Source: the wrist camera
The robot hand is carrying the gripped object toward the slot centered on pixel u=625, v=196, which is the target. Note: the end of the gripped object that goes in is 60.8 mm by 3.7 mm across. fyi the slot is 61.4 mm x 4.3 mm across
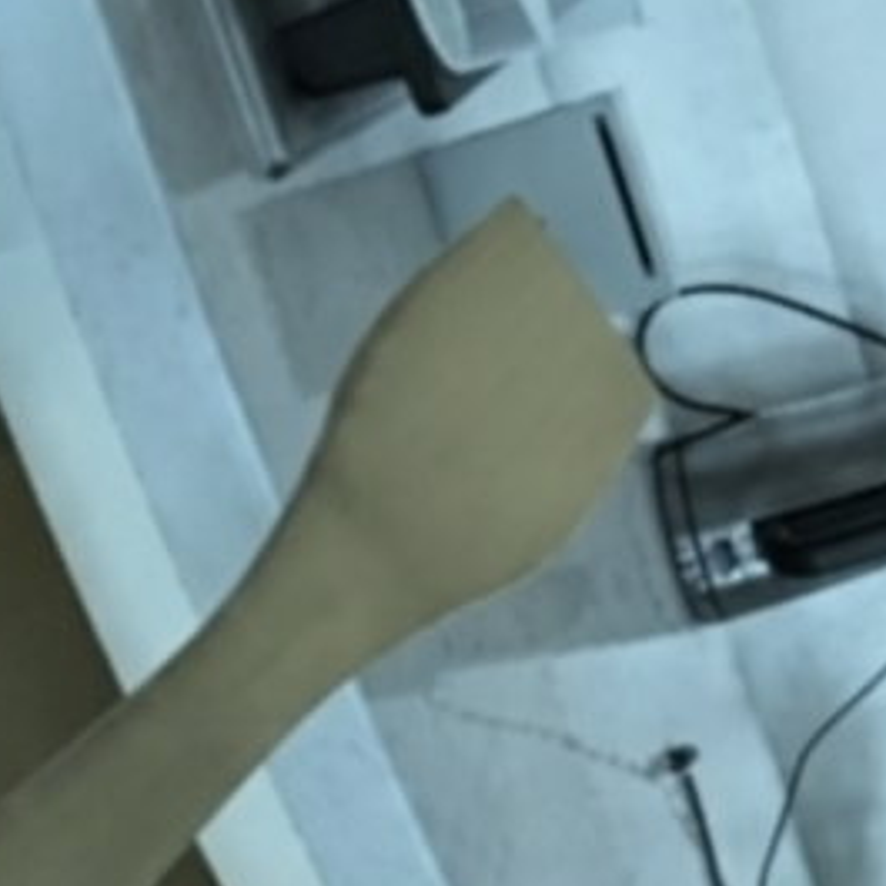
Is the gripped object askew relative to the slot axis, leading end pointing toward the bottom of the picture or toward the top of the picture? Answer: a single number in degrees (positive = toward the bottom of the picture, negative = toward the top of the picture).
-15
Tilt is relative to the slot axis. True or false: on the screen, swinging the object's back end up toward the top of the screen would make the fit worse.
False
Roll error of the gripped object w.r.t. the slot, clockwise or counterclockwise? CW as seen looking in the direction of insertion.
counterclockwise
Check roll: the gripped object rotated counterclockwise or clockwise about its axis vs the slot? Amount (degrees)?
16° counterclockwise
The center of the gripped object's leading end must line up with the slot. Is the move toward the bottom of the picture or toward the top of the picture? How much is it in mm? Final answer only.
13.6 mm down
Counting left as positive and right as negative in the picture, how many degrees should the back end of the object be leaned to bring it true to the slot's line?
-15°
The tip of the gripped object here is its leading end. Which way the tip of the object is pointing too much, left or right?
It points too much to the right.
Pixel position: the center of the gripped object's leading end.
(588, 294)
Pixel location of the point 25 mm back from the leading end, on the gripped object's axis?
(545, 346)
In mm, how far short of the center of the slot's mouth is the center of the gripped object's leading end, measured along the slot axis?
Unclear when looking along the axis: about 219 to 274 mm. A look from the side would help.
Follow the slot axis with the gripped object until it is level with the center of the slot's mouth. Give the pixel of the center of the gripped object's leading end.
(656, 163)
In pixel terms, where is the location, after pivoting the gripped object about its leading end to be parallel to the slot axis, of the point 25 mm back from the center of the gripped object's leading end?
(574, 320)
